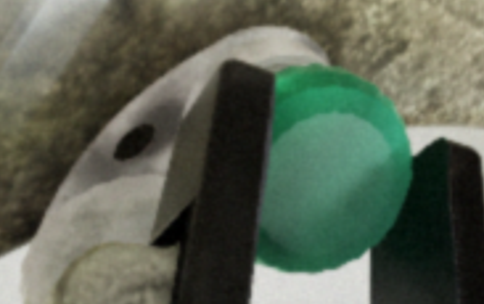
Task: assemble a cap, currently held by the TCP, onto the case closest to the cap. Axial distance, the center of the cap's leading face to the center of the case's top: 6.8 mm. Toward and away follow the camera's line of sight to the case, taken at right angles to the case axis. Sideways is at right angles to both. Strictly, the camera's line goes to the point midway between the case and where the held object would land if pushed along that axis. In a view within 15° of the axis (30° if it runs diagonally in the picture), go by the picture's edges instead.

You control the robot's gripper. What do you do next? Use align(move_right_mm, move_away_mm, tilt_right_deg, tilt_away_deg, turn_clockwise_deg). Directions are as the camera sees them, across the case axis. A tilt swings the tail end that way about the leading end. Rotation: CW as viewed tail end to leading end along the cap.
align(0.0, -3.0, -1, 14, 0)
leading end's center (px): (305,161)
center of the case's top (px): (278,130)
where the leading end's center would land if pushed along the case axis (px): (287,141)
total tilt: 14°
